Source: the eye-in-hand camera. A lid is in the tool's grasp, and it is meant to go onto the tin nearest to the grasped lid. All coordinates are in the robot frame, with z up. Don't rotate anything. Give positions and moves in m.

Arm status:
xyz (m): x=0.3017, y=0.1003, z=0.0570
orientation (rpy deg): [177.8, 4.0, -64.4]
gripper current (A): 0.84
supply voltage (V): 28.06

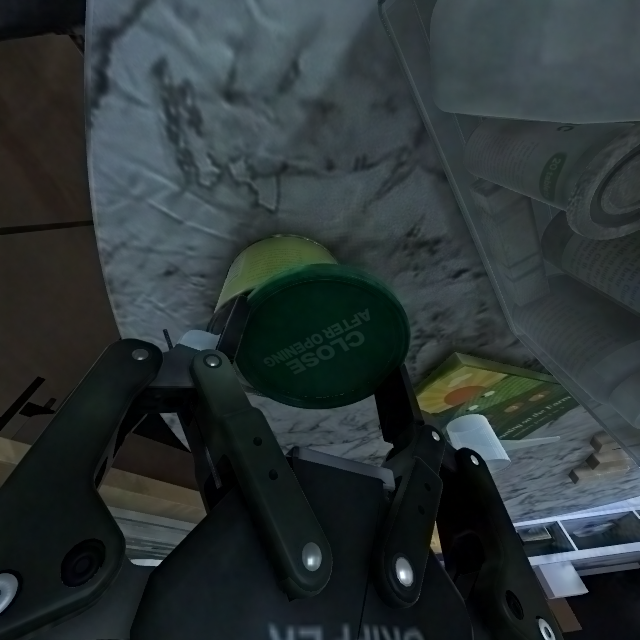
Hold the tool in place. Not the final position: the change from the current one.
x=0.0000, y=0.0000, z=0.0000

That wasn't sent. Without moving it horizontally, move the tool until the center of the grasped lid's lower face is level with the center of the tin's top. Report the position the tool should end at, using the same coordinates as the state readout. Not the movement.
x=0.3017, y=0.1003, z=0.0506
